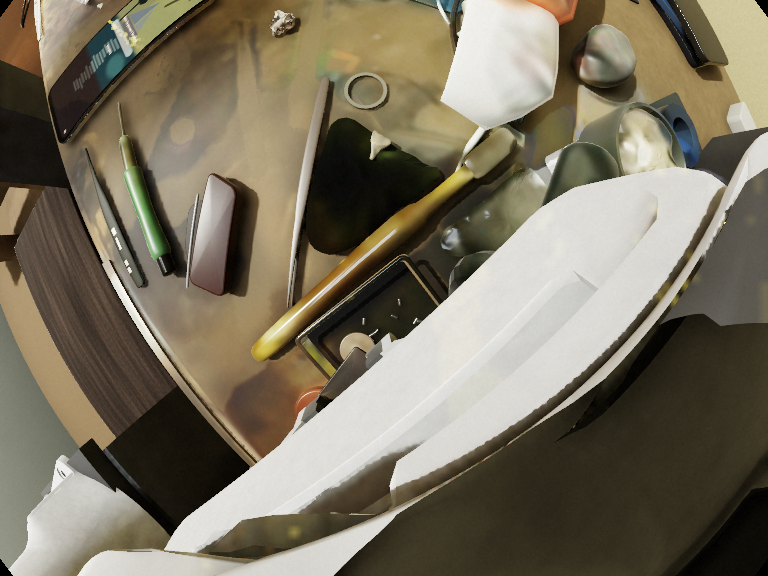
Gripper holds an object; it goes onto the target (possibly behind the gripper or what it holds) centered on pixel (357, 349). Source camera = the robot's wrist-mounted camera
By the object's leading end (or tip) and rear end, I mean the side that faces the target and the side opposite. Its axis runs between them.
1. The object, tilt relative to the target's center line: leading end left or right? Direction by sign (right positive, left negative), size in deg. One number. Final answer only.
-1.2
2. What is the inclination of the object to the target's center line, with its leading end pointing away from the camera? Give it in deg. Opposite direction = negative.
-0.4
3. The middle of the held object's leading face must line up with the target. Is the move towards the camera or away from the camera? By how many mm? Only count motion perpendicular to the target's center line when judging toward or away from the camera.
Towards, 2.8 mm
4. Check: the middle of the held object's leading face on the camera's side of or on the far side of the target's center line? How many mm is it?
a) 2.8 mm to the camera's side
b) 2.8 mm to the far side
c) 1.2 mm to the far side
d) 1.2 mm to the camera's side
b
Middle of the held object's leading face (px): (349, 379)
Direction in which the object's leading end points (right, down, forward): [-0.07, -0.16, 0.99]
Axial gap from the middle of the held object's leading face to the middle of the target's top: 33.4 mm
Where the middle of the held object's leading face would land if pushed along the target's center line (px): (352, 354)
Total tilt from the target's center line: 1.3 degrees
